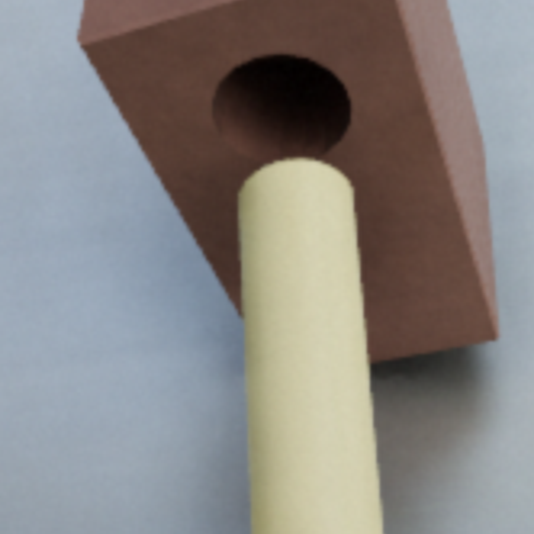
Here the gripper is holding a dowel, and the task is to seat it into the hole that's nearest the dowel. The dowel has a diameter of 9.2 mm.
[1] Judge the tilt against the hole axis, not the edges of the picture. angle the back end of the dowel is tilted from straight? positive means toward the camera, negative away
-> -6°

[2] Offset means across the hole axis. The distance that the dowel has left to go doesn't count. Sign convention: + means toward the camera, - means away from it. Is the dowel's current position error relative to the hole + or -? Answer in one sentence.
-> The error is -.

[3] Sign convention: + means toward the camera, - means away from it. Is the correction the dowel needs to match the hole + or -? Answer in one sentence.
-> The correction is +.

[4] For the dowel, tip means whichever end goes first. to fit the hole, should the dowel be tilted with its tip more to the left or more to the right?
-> right

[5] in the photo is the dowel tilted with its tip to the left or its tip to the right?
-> left
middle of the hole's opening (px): [281, 112]
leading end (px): [294, 192]
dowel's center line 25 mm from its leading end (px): [313, 476]
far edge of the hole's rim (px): [279, 164]
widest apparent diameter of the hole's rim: 140 px
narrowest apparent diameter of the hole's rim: 109 px
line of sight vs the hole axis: 42°
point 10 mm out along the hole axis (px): [277, 200]
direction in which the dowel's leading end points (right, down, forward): [-0.04, -0.91, 0.41]
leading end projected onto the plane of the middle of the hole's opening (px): [297, 119]
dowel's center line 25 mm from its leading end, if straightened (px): [285, 457]
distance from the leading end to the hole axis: 1.5 mm
